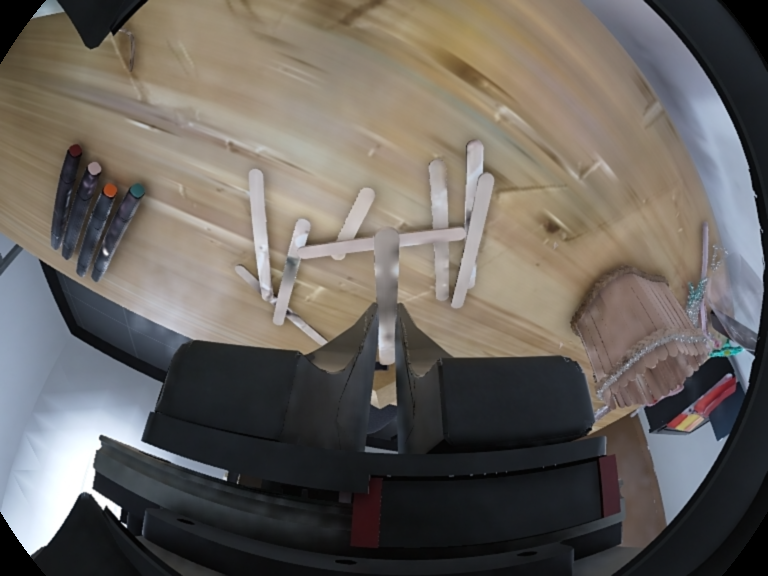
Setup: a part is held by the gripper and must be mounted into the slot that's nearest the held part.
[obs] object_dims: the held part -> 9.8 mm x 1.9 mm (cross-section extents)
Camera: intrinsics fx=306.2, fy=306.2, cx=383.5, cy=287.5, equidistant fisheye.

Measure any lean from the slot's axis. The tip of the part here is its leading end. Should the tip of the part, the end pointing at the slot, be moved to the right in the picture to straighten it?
Yes
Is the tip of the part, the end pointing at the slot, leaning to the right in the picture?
No
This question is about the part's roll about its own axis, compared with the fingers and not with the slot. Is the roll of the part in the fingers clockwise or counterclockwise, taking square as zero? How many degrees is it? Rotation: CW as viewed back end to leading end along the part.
8° counterclockwise
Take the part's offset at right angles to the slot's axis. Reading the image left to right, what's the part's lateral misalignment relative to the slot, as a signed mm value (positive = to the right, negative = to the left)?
+7.3 mm
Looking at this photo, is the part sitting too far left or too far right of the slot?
It's sitting too far right.
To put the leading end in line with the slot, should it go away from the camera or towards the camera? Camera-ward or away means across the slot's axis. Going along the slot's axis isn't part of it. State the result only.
Away
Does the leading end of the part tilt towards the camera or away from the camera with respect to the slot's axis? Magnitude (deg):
8° away
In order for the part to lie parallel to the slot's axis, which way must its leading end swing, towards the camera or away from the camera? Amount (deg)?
8° towards
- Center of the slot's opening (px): [376, 366]
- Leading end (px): [387, 363]
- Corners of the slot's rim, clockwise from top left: [366, 362], [387, 361], [387, 369], [366, 370]
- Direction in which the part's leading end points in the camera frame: [0.01, 0.63, 0.78]
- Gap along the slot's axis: 17.5 mm
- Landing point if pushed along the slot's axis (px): [389, 376]
